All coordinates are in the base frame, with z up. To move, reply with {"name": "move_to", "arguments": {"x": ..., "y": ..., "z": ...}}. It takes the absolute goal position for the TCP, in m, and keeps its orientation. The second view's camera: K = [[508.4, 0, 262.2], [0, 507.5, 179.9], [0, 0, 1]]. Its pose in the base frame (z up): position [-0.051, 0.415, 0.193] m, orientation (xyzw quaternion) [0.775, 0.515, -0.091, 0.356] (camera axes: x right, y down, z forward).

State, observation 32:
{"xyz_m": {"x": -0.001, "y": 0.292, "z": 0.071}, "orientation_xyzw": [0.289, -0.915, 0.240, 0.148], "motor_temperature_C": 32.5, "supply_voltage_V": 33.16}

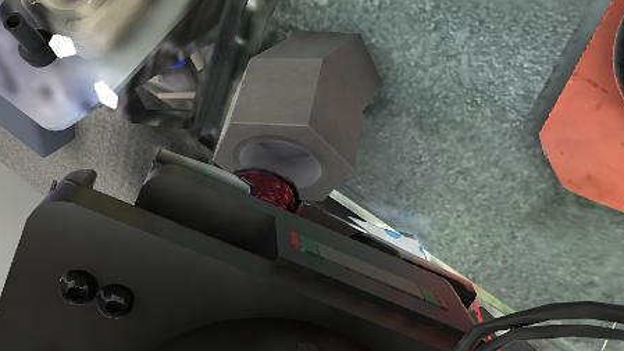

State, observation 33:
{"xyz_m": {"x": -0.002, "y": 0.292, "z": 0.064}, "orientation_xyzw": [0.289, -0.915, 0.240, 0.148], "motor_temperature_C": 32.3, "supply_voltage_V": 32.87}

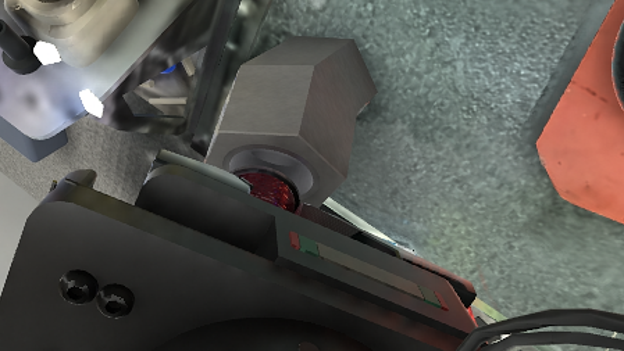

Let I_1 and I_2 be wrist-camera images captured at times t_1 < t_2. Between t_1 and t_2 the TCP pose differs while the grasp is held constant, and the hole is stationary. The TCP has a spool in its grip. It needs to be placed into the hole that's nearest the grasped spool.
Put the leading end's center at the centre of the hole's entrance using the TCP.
{"name": "move_to", "arguments": {"x": -0.007, "y": 0.297, "z": 0.059}}
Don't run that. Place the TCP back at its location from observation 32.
{"name": "move_to", "arguments": {"x": -0.001, "y": 0.292, "z": 0.071}}
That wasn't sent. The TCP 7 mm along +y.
{"name": "move_to", "arguments": {"x": -0.002, "y": 0.299, "z": 0.064}}
